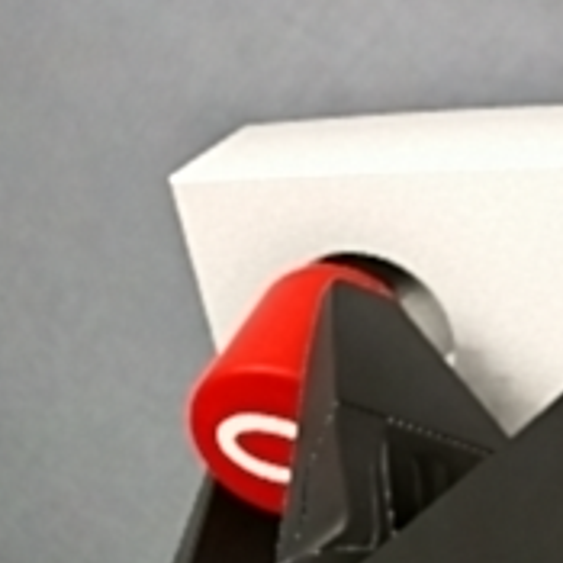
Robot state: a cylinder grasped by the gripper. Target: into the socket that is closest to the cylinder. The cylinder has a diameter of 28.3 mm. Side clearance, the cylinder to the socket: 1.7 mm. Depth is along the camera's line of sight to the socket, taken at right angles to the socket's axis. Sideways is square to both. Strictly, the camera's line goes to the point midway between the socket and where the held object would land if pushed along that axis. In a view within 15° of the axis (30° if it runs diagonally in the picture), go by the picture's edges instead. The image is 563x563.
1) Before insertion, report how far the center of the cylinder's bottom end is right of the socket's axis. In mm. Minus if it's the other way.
-3.5

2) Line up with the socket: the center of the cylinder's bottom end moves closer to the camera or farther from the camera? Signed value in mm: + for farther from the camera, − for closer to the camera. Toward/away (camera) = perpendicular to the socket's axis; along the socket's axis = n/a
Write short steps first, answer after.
Leading end at (338, 336), socket at (365, 335)
Gap along the axis ≈ 6.8 mm
Pushed straight in, it lands at (353, 316)
Its miss has a component of 8.1 px closer to the camera
Scale that way ≈ 4.69 px/mm
Offset = 8.1 / 4.69 = 1.7 mm
=> 1.7

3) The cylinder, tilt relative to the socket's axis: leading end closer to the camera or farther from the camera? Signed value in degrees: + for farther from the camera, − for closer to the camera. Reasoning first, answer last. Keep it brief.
If it were straight, the cylinder would be seen about 39° from end-on
It's seen about 40° from end-on
Its rear end leans 40 - 39 = 1° farther from the camera, so its leading end points closer to the camera
=> -1
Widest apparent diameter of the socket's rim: 186 px
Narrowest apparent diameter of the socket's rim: 148 px
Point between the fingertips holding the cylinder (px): (308, 362)
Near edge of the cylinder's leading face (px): (380, 279)
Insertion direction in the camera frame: [0.40, -0.50, 0.76]
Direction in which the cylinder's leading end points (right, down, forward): [0.33, -0.57, 0.75]
